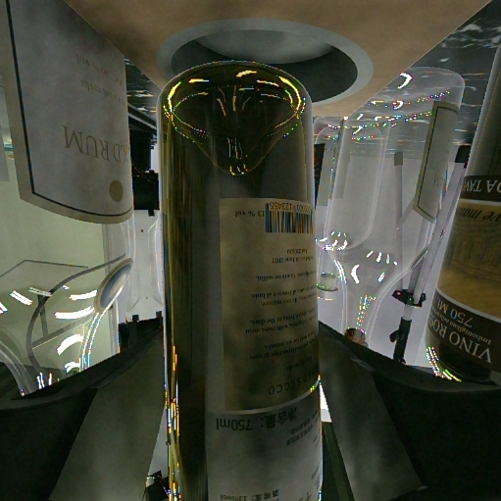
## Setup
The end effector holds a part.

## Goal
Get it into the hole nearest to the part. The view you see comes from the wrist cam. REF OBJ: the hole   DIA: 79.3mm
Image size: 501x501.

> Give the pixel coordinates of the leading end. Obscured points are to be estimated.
(235, 109)
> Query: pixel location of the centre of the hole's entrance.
(263, 80)
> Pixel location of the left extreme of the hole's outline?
(174, 73)
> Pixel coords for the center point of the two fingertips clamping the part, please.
(241, 318)
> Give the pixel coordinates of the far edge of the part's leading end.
(237, 139)
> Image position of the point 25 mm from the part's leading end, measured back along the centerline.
(236, 158)
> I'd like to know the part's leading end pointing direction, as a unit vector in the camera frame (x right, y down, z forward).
[-0.03, -1.00, 0.00]
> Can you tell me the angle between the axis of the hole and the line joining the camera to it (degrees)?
71
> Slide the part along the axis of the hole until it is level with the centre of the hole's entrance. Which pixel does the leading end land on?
(236, 89)
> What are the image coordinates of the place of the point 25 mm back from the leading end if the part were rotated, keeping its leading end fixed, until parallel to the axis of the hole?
(232, 160)
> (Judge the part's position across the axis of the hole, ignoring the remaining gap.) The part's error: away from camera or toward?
Away from the camera.
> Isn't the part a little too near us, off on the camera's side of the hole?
No
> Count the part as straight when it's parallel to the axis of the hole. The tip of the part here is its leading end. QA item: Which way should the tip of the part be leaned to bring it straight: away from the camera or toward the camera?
The tip should be leaned 15° toward the camera.
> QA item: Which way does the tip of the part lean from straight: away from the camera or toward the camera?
The tip leans 15° away from the camera.
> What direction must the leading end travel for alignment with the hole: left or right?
right
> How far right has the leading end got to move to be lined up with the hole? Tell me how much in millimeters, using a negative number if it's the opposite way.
13
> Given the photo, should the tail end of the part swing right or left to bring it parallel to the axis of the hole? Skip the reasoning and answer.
left
